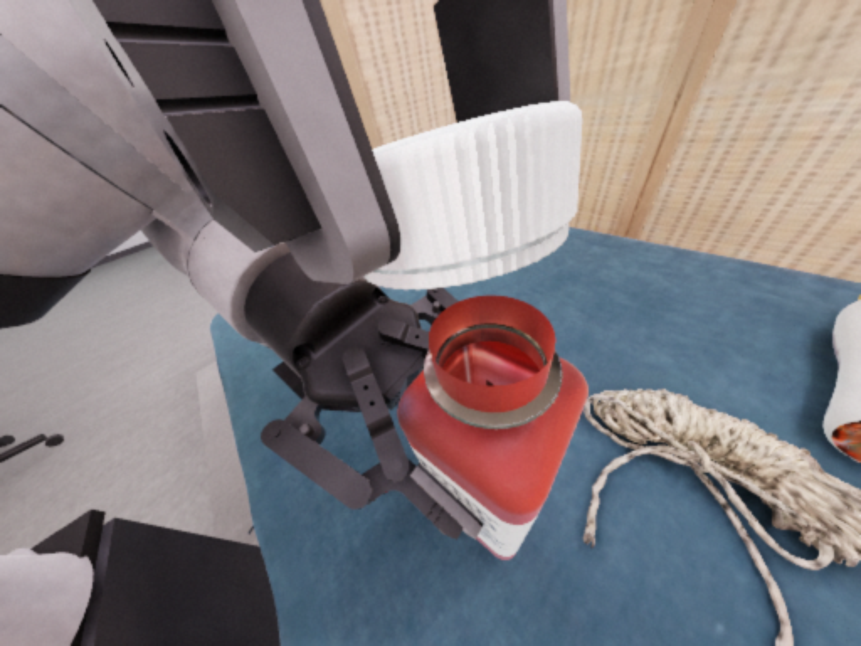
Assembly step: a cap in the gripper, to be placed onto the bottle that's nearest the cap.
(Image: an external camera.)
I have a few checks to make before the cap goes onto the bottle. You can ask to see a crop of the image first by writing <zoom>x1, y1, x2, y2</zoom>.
<zoom>190, 30, 650, 490</zoom>
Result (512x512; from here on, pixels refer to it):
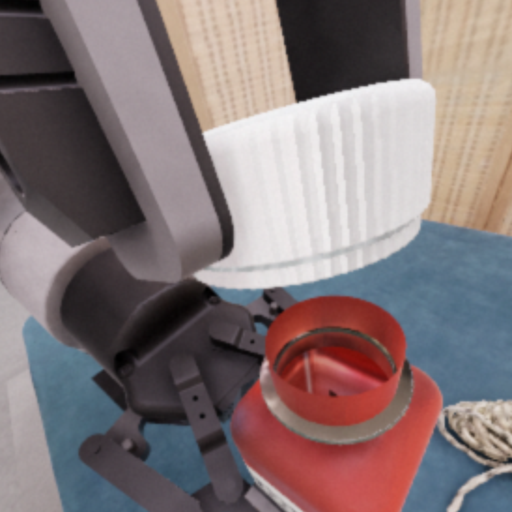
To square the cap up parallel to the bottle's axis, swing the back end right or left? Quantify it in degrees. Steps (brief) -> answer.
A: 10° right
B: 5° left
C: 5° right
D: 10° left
Lower end at (297, 240)
10 mm back along its center line: (286, 179)
If it were straight, that would be at (291, 181)
The difference has a component of 4.9 px left
At about 6.33 px/mm, that's 4.9 / 6.33 = 0.8 mm
Its back end leans asin(0.8 / 10) = 5° that way, so its lower end points right
Answer: C
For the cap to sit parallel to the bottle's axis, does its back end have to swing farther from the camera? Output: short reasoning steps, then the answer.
Lower end at (297, 240)
10 mm back along its center line: (286, 179)
If it were straight, that would be at (291, 181)
The difference has a component of 3.6 px farther from the camera
At about 2.01 px/mm, that's 3.6 / 2.01 = 1.8 mm
Its back end leans asin(1.8 / 10) = 10° that way, so its lower end points closer to the camera
Answer: No
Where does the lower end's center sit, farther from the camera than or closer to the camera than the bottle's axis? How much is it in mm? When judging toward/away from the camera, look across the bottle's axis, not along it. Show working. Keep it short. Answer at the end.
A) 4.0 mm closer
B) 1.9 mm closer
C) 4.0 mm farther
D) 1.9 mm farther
Lower end at (297, 240), bottle at (332, 368)
Gap along the axis ≈ 42.6 mm
Pushed straight on, it lands at (311, 380)
Its miss has a component of 11.4 px closer to the camera
Scale that way ≈ 2.86 px/mm
Offset = 11.4 / 2.86 = 4.0 mm
Answer: A
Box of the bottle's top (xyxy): [259, 318, 414, 442]
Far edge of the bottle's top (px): (327, 318)
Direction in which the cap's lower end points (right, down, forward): [0.23, 0.83, 0.51]
